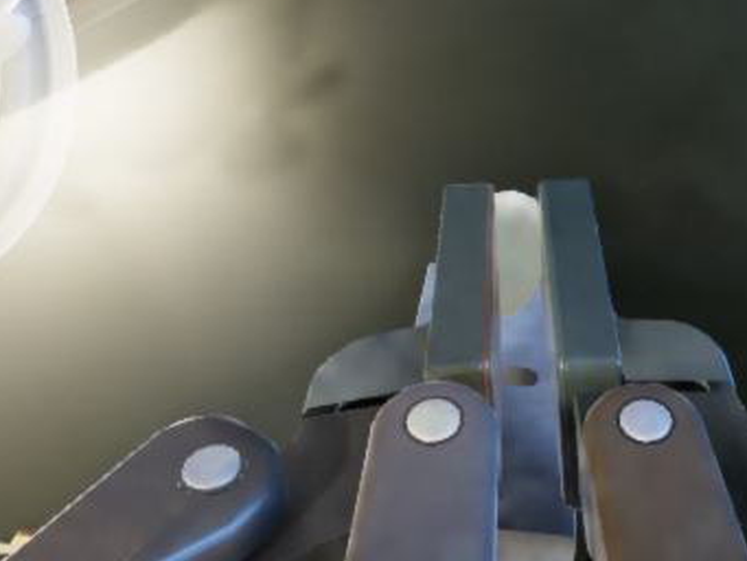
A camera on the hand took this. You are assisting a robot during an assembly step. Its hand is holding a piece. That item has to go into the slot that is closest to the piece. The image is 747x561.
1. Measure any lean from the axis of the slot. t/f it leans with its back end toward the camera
true
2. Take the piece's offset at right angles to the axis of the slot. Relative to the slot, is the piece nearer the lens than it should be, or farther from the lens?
Farther
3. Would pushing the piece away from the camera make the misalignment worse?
Yes
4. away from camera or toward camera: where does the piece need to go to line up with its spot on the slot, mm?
toward camera, 1 mm
